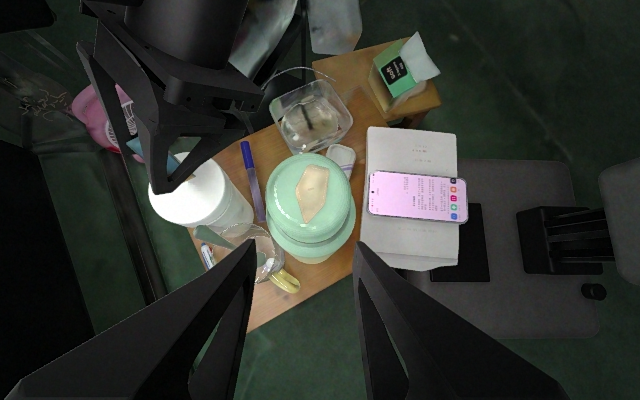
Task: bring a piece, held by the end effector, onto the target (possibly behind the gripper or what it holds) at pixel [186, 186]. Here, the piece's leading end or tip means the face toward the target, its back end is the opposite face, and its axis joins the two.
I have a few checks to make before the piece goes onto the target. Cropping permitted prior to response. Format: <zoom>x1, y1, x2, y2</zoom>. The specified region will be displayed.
<zoom>100, 120, 270, 290</zoom>
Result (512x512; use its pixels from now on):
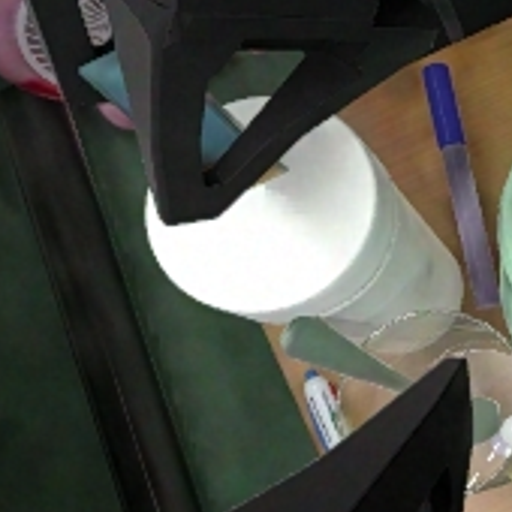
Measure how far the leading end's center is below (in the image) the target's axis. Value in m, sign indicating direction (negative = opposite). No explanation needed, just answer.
-0.0094
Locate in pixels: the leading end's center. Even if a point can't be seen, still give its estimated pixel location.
x=212, y=137
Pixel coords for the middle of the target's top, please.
x=260, y=200
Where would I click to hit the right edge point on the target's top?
x=375, y=201
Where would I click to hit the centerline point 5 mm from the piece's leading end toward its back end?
x=203, y=131
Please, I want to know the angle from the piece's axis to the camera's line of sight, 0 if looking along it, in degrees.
30
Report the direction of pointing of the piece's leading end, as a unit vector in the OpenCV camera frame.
[-0.04, 0.19, 0.98]
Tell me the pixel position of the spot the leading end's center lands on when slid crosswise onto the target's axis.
x=213, y=169
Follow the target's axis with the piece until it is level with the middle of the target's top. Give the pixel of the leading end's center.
x=259, y=171
